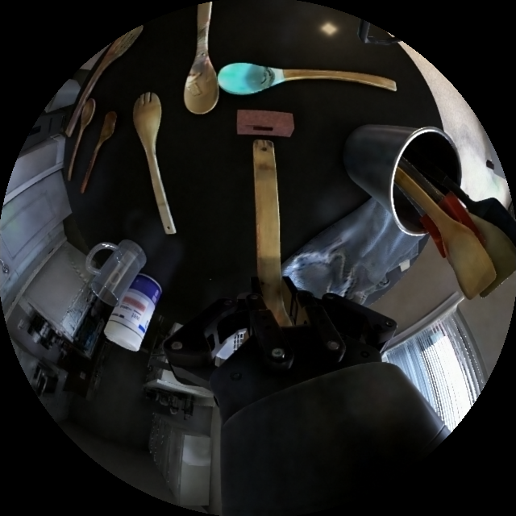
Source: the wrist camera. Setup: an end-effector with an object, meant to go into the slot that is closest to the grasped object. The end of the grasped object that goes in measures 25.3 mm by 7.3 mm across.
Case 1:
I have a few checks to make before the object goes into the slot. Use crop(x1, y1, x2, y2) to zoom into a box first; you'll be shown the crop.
crop(200, 110, 310, 220)
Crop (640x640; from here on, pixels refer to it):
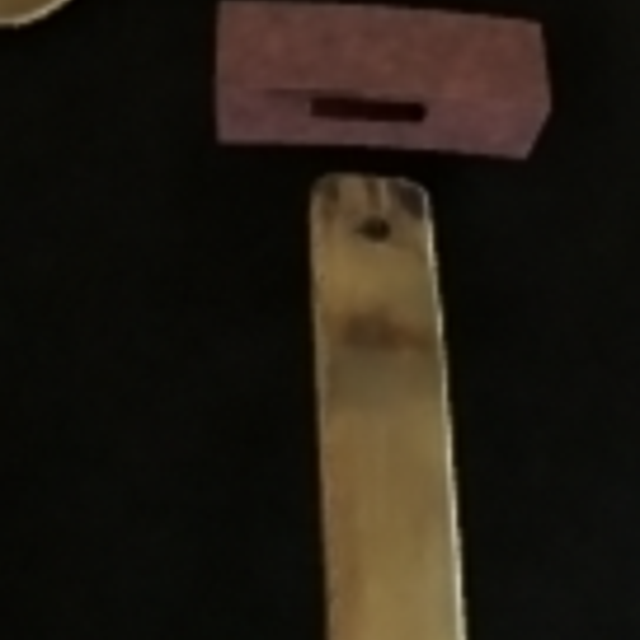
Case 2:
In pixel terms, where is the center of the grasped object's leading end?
x=369, y=182
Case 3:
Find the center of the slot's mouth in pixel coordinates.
x=367, y=110
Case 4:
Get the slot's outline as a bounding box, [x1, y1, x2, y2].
[305, 97, 430, 124]
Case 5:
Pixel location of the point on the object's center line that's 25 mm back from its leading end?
x=373, y=263
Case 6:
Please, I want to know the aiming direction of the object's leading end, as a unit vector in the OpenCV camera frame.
[-0.02, -0.99, 0.15]
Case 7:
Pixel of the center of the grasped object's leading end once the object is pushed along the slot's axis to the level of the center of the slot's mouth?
x=366, y=110
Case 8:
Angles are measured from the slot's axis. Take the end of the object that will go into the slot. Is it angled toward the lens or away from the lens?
Away from the lens
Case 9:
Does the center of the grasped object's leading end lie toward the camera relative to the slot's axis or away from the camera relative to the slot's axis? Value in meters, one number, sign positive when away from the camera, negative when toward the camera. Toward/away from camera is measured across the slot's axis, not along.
0.000
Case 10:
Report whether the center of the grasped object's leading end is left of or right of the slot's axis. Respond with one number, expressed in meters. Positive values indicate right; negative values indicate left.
0.000
